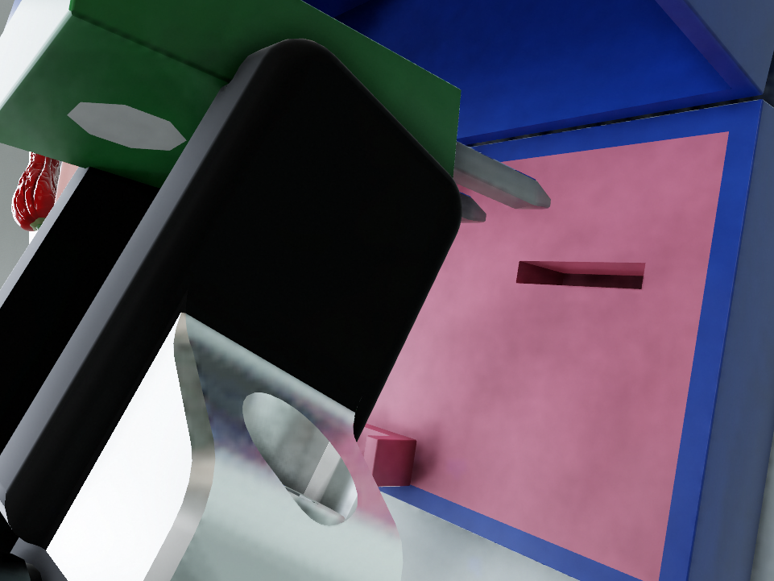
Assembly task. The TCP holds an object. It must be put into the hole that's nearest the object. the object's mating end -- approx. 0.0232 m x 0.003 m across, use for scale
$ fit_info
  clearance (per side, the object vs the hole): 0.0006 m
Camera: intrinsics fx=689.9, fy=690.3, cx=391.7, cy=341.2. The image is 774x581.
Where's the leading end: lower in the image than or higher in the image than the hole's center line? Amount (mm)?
higher, 3.8 mm

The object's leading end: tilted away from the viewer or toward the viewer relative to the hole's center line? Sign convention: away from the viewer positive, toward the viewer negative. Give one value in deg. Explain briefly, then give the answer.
Leading end at (483, 218)
50 mm back along its center line: (75, 54)
If it were straight, that would be at (68, 85)
The difference has a component of 0.0 px away from the viewer
At about 2.67 px/mm, that's 0.0 / 2.67 = 0.0 mm
Its rear end leans asin(0.0 / 50) = 0° that way
So: 0

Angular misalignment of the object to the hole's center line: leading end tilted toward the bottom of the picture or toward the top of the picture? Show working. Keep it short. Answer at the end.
Leading end at (483, 218)
50 mm back along its center line: (75, 54)
If it were straight, that would be at (68, 85)
The difference has a component of 31.2 px toward the top of the picture
At about 12.49 px/mm, that's 31.2 / 12.49 = 2.5 mm
Its rear end leans asin(2.5 / 50) = 3° that way, so its leading end points toward the bottom of the picture
So: down

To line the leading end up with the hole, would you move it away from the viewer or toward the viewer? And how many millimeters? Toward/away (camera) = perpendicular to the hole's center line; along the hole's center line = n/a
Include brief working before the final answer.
Leading end at (483, 218), hole at (575, 273)
Gap along the axis ≈ 29.8 mm
Pushed straight in, it lands at (614, 260)
Its miss has a component of 32.9 px toward the viewer
Scale that way ≈ 5.19 px/mm
Offset = 32.9 / 5.19 = 6.3 mm
So: away, 6.3 mm

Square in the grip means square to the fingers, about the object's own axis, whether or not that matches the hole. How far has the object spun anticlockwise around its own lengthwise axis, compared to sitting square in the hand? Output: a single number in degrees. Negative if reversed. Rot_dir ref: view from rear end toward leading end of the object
9

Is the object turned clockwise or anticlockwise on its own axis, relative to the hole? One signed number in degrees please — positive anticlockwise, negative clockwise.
8

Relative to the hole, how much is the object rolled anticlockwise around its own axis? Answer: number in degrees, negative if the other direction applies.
8
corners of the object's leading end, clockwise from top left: (426, 224), (553, 195), (552, 210), (424, 237)
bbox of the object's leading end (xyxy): [424, 195, 553, 237]
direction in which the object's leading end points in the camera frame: [0.76, 0.16, 0.64]
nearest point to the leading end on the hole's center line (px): (443, 236)
